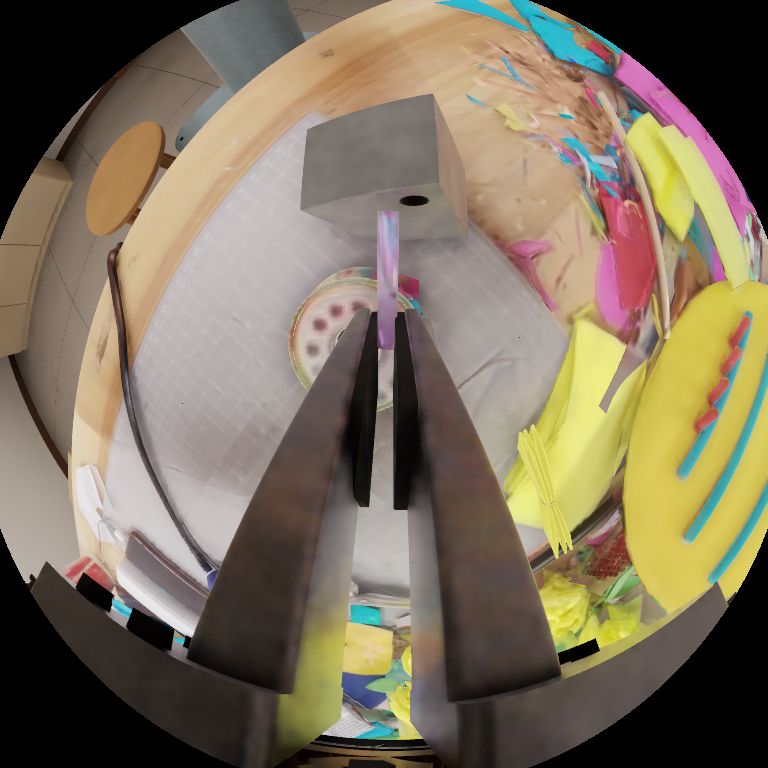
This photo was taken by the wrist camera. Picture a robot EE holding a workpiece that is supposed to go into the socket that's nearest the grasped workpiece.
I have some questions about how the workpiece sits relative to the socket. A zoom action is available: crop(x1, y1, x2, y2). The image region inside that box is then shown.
crop(330, 160, 490, 320)
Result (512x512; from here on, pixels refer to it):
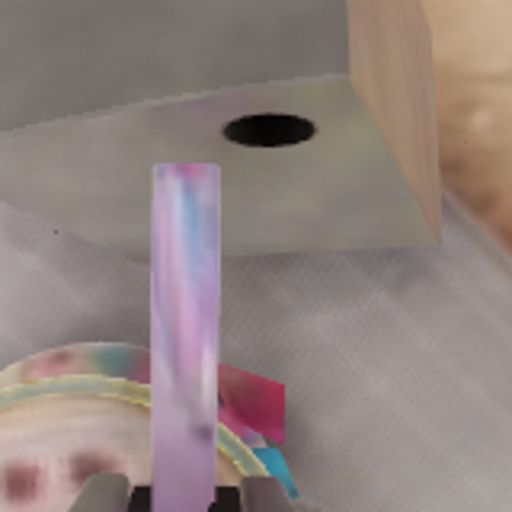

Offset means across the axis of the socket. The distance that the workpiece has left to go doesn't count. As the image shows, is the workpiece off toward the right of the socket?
No

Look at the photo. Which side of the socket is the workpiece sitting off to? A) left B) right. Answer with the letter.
A

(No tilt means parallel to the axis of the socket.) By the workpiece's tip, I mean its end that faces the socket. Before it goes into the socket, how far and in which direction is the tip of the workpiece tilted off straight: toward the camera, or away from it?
14° toward the camera

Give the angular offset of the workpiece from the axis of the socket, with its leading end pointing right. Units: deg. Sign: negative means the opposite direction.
1

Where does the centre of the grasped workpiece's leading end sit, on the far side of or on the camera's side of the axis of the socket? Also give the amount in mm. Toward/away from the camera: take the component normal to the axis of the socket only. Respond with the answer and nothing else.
Camera's side, 3 mm

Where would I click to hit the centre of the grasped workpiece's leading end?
[186, 164]

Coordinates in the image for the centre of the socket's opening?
[269, 131]

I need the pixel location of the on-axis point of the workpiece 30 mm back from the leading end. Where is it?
[183, 491]

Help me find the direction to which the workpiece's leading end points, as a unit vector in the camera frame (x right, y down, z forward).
[0.01, -0.88, -0.47]

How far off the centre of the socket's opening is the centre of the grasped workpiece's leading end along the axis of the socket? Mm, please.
4 mm

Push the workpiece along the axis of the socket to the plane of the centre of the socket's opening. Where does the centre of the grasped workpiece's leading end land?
[186, 120]

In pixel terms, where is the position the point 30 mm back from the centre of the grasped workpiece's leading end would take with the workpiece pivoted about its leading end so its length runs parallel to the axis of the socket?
[186, 501]

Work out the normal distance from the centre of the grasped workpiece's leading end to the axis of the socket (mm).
8 mm
